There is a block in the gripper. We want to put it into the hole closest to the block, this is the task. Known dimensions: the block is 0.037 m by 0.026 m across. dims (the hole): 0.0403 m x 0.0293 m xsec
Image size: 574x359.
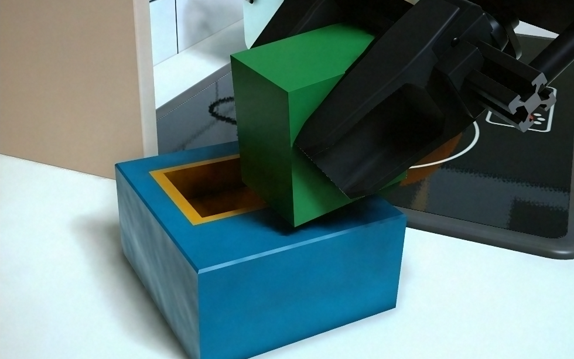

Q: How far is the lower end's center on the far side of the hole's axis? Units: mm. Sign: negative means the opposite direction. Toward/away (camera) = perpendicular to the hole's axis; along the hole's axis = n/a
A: -11.8

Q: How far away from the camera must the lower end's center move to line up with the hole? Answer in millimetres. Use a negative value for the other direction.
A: 11.8

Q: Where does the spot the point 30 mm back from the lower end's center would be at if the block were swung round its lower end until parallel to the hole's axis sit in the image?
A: (330, 75)

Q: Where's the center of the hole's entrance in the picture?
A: (246, 180)

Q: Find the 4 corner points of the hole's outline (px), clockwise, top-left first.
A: (163, 173), (282, 149), (330, 187), (202, 217)

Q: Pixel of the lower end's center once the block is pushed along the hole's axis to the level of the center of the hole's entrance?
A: (322, 202)

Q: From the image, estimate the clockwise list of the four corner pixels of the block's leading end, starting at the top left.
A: (242, 181), (348, 139), (406, 178), (294, 227)

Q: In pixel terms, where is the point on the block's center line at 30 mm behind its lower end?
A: (322, 80)

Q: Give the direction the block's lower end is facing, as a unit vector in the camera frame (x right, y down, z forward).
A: [0.04, 0.83, 0.56]

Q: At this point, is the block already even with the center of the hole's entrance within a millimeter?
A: no

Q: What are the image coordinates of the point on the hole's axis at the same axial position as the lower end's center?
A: (246, 158)

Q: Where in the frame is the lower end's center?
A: (324, 179)

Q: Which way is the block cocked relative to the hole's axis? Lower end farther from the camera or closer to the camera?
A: farther

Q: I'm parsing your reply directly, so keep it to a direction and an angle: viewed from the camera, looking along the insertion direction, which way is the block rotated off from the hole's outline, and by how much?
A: counterclockwise 4°

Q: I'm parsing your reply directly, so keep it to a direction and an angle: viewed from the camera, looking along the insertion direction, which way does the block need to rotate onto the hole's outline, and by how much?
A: clockwise 4°

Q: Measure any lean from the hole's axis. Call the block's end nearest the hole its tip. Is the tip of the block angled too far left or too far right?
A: Too far right

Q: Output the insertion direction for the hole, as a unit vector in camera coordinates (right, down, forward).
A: [-0.04, 0.89, 0.46]
